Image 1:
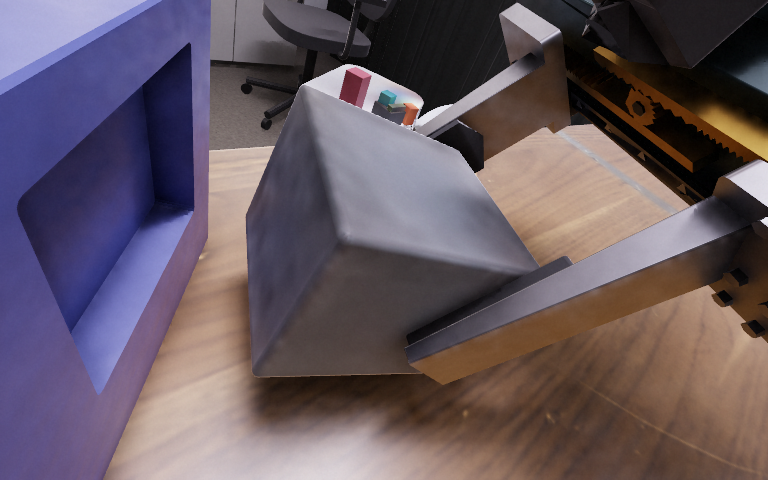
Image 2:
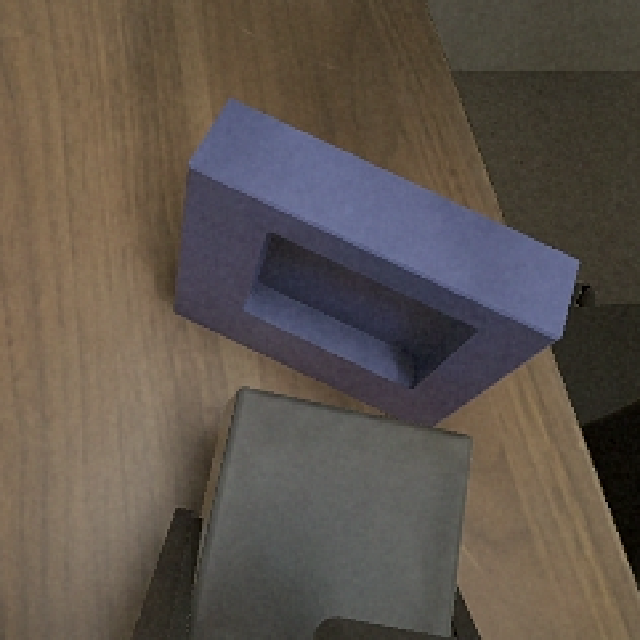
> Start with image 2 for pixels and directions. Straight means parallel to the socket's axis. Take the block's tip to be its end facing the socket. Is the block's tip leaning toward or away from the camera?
It's leaning toward the camera.
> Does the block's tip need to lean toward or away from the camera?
It needs to lean away from the camera.
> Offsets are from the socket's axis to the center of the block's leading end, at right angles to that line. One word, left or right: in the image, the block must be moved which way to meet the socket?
left
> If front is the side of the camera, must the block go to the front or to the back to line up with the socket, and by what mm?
To the front, 4.4 mm.
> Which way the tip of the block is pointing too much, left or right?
It points too much to the left.
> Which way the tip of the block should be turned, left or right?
It should be turned to the right.
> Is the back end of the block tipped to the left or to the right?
right
